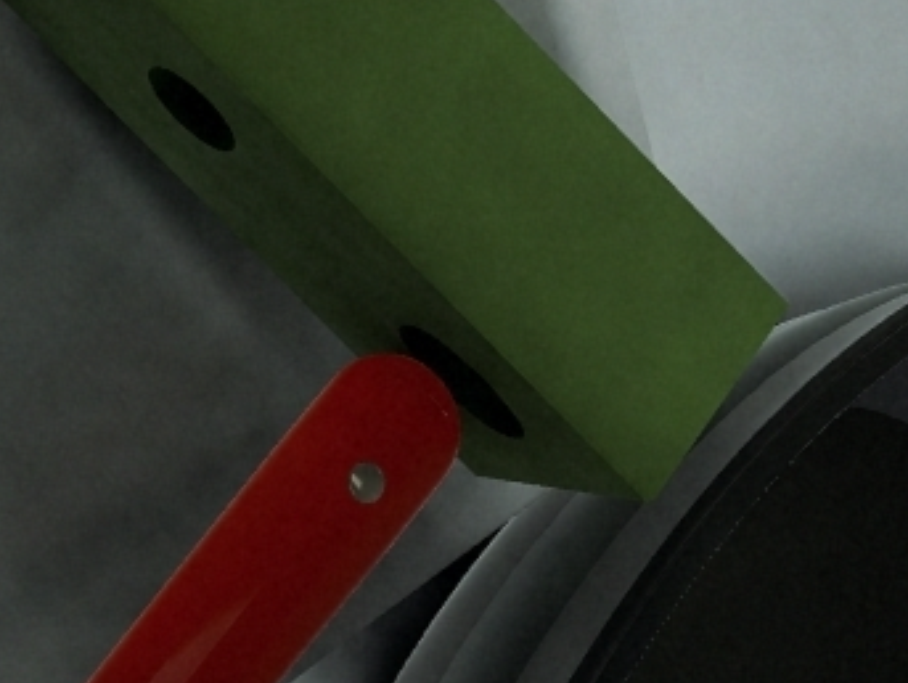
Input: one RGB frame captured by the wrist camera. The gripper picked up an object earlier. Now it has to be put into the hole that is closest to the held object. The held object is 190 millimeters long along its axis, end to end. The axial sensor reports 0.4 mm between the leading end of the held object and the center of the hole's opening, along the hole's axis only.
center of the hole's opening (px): [460, 381]
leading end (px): [431, 374]
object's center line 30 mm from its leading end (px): [273, 569]
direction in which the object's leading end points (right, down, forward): [0.66, -0.66, 0.36]
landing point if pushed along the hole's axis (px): [433, 372]
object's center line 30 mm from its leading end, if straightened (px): [274, 571]

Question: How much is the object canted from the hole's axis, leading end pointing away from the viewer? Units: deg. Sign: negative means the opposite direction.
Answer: 1

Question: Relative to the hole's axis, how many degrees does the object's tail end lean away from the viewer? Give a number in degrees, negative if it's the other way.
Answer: -1

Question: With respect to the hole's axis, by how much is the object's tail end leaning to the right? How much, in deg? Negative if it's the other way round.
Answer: 0

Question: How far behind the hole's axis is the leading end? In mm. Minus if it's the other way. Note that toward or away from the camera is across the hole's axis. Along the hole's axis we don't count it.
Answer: 3.9
